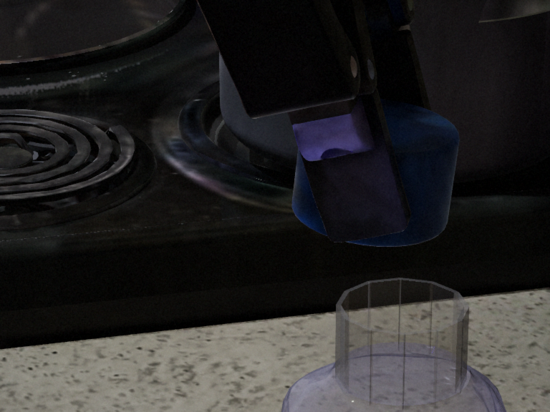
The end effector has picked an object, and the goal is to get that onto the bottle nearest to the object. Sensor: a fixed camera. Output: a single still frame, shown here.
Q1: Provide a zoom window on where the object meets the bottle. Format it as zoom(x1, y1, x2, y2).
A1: zoom(230, 92, 550, 412)
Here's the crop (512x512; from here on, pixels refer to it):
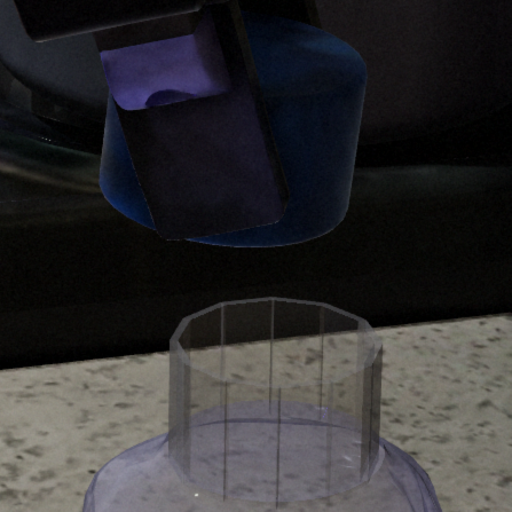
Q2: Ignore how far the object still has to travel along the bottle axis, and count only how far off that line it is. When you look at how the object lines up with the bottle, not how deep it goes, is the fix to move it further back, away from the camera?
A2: Yes
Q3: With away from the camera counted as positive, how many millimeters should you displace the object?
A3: 1.1 mm
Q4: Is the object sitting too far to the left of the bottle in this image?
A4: Yes
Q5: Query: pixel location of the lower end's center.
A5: (222, 199)
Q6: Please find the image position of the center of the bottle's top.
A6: (275, 341)
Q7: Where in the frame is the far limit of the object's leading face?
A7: (224, 152)
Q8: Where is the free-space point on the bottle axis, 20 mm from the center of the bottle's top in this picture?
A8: (278, 234)
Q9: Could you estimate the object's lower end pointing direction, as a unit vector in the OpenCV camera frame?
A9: [-0.10, 0.92, 0.39]
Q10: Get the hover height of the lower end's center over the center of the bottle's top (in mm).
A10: 26.7
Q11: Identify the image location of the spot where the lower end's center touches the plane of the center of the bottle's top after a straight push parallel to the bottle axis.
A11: (219, 343)
